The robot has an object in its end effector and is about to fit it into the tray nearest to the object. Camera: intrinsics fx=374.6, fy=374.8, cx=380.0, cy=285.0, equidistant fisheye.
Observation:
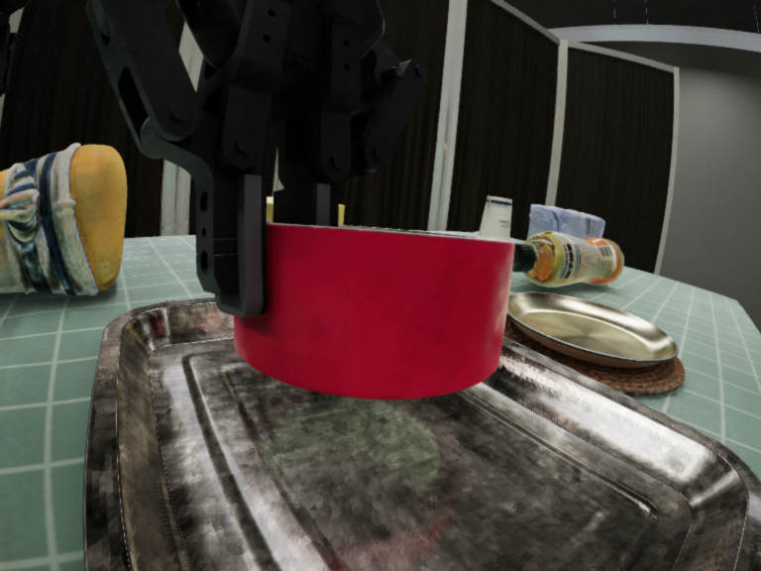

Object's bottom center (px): (366, 340)
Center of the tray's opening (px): (382, 406)
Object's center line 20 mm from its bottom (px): (370, 290)
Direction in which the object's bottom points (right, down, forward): [-0.08, 0.98, 0.16]
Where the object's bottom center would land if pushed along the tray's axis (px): (364, 365)
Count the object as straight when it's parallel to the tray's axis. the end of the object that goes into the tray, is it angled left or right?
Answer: right
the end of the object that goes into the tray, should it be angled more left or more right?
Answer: left
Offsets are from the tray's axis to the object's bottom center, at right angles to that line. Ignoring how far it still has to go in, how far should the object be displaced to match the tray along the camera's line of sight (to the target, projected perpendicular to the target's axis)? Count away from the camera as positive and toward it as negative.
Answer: -28.5 mm
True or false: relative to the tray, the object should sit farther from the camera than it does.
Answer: False
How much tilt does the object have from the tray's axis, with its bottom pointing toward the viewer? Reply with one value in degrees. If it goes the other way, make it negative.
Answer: 6
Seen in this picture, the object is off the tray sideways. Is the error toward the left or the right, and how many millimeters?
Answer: Toward the left, 8.2 mm
